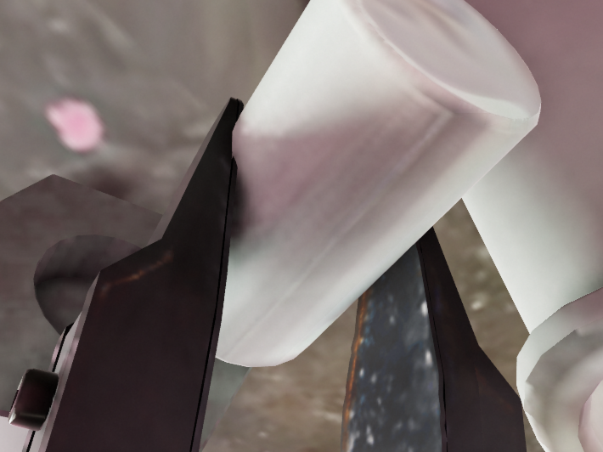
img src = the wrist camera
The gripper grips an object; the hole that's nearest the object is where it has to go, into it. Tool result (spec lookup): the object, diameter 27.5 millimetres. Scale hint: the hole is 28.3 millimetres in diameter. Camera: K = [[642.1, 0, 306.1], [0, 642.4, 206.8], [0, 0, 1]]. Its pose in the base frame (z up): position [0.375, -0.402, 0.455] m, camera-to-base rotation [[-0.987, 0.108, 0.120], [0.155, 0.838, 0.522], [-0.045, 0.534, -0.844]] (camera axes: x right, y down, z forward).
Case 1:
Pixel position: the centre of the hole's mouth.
(118, 295)

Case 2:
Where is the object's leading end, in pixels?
(237, 290)

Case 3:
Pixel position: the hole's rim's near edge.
(74, 346)

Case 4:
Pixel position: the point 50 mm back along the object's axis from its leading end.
(435, 43)

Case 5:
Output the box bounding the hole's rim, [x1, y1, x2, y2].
[33, 234, 192, 366]

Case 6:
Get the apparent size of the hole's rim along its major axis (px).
169 px

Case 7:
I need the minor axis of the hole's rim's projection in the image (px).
119 px

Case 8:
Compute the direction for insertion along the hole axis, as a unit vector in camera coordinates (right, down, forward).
[-0.55, 0.69, 0.47]

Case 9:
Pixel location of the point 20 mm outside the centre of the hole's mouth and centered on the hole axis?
(170, 216)

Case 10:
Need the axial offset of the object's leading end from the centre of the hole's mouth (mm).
18 mm

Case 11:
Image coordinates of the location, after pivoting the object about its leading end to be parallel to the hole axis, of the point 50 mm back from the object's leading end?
(446, 26)

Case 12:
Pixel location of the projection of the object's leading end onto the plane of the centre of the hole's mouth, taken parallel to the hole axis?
(183, 358)

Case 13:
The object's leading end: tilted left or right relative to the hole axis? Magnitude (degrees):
Right, 1 degree

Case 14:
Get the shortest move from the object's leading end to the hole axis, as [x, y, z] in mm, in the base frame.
[10.5, -9.6, -6.6]

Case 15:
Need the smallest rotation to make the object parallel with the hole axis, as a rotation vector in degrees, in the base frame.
[7, -7, -3]

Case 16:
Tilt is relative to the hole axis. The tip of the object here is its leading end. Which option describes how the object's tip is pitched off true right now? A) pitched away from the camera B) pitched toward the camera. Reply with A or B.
A

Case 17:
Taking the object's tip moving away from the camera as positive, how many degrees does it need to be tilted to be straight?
-10°

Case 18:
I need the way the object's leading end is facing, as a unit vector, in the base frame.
[0.63, 0.76, -0.17]

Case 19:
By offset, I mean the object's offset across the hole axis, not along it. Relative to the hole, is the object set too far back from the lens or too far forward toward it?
Too far forward toward the lens, 4 mm.

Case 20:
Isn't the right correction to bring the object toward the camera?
No
